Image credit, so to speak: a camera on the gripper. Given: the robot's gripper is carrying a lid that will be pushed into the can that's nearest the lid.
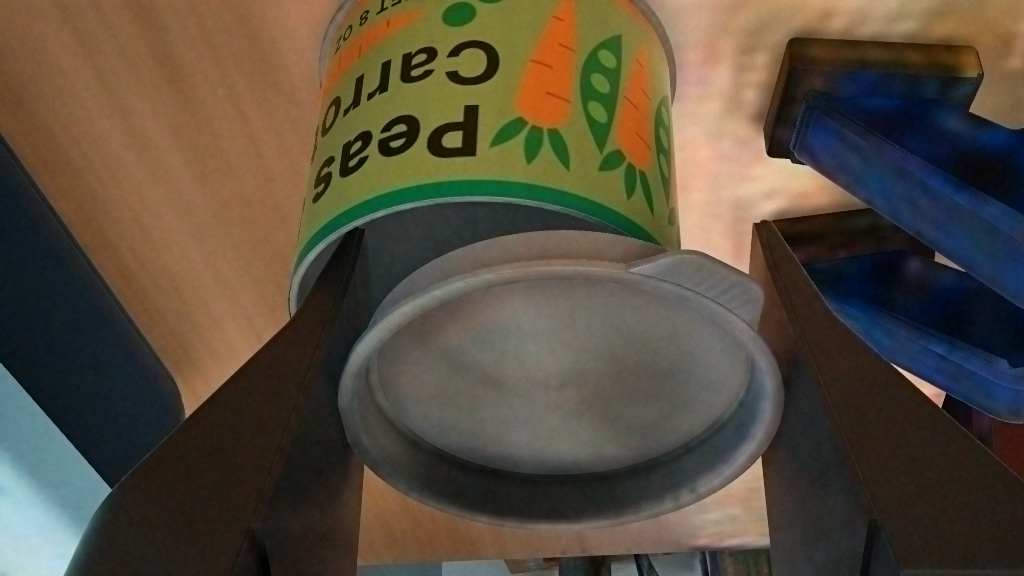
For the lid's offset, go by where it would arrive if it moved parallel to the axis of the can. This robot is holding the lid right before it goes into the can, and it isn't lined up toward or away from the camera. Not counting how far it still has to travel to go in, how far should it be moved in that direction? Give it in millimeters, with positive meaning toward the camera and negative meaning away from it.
-5.4 mm
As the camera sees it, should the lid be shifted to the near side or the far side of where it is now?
the far side
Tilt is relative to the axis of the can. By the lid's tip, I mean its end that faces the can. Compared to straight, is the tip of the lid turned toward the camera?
No
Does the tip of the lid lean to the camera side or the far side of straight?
It leans to the far side, by 6.0°.
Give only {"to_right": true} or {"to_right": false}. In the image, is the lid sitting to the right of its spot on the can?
{"to_right": true}
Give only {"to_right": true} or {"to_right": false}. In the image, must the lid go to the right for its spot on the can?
{"to_right": false}
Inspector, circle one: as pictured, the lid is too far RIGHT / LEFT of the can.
Right
